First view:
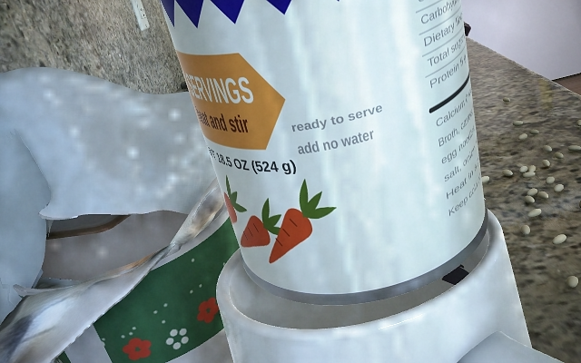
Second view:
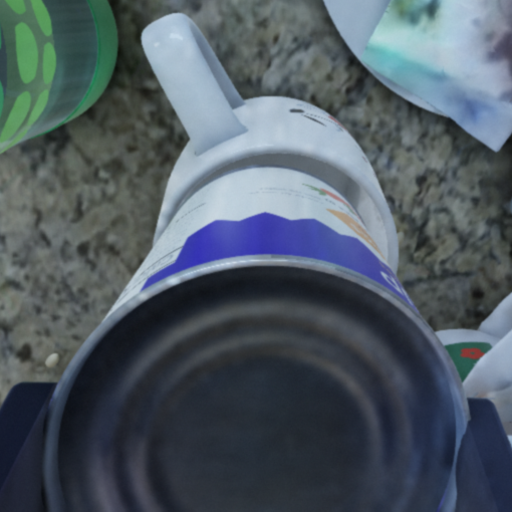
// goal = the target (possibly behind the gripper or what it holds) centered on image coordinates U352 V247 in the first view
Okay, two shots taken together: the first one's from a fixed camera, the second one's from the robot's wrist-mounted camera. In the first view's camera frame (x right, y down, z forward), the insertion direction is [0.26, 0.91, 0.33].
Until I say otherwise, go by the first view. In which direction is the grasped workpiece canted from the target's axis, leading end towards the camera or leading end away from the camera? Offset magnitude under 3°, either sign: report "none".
Away
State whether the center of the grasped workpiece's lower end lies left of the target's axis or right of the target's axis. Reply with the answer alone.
Right
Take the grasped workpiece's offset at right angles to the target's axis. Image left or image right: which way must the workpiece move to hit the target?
Image left
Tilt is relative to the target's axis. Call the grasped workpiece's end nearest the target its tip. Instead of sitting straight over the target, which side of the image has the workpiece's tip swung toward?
Left
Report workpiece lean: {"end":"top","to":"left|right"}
{"end":"top","to":"right"}
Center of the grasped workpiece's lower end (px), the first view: [360, 227]
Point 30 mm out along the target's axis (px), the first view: [328, 157]
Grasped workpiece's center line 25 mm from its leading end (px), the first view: [344, 154]
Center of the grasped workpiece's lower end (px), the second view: [268, 269]
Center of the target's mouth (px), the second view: [279, 263]
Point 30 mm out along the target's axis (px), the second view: [281, 300]
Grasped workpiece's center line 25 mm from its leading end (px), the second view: [268, 294]
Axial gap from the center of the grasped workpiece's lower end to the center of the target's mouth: 5.7 mm
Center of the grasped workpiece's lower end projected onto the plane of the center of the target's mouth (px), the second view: [268, 263]
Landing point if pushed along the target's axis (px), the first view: [364, 243]
